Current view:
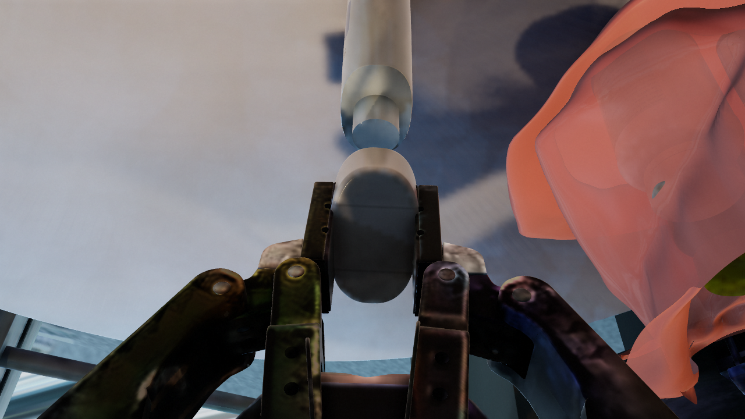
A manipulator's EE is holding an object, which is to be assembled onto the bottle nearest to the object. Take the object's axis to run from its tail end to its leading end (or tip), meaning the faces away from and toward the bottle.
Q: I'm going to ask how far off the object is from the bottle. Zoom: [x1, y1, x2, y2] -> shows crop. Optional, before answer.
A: [180, 10, 490, 320]
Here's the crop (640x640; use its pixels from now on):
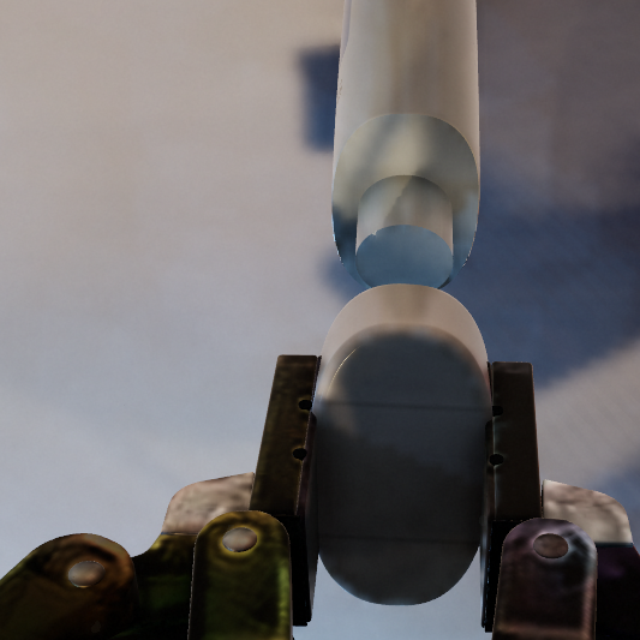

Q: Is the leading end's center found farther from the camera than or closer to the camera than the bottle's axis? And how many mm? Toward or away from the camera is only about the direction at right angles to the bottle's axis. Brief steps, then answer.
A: Leading end at (401, 419), bottle at (404, 262)
Gap along the axis ≈ 40.9 mm
Pushed straight on, it lands at (406, 247)
Its miss has a component of 14.3 px closer to the camera
Scale that way ≈ 4.07 px/mm
Offset = 14.3 / 4.07 = 3.5 mm
So: 3.5 mm closer

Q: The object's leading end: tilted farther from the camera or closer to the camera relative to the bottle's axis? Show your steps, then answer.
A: If it were straight, the object would be seen about 50° from end-on
It's seen about 23° from end-on
Its tail end leans 50 - 23 = 27° closer to the camera, so its leading end points farther from the camera
So: Farther
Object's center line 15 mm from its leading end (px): (399, 458)
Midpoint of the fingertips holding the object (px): (402, 408)
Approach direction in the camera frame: [0.03, -0.76, 0.65]
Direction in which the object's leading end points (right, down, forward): [0.02, -0.38, 0.93]
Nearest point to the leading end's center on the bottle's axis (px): (398, 433)
